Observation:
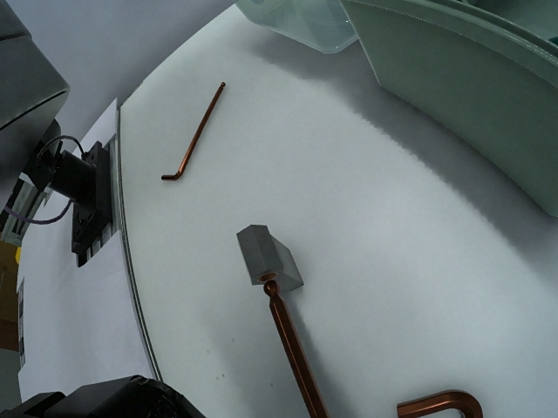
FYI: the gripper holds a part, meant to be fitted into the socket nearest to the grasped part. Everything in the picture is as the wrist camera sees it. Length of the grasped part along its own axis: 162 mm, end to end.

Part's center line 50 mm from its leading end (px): (302, 372)
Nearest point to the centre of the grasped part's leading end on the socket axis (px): (269, 281)
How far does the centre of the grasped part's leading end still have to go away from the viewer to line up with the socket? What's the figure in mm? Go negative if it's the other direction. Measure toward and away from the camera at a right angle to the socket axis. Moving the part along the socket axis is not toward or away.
0.2
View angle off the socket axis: 69.2°
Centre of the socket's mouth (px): (267, 277)
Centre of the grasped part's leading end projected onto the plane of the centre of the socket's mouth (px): (267, 277)
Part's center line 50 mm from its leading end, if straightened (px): (304, 371)
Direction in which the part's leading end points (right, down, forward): [-0.32, -0.78, 0.53]
